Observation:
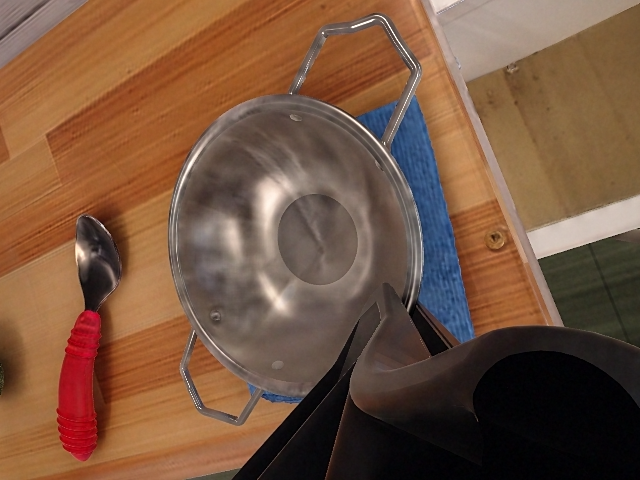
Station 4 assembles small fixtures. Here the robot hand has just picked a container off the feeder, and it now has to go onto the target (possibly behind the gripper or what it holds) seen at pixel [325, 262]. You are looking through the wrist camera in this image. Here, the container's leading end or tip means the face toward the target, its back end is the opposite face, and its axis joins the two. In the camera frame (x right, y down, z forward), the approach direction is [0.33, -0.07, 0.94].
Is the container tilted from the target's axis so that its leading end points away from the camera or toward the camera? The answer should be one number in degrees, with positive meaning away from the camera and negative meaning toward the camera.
-9

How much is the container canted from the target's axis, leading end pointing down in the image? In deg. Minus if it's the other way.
0

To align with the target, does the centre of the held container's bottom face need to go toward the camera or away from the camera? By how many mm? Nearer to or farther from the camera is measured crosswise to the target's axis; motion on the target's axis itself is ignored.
away, 3.6 mm

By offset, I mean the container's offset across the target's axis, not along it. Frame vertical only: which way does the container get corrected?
Toward the bottom

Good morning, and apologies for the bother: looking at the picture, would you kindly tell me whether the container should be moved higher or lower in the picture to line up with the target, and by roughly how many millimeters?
Lower, by 9.6 mm
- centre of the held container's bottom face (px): (316, 239)
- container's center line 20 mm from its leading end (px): (287, 246)
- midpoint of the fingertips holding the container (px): (390, 295)
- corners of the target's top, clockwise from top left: (193, 171), (418, 91), (490, 374), (249, 402)
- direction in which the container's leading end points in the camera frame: [0.48, -0.11, 0.87]
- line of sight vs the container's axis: 30°
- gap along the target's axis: 13.5 mm
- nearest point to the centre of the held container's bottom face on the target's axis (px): (314, 266)
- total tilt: 9°
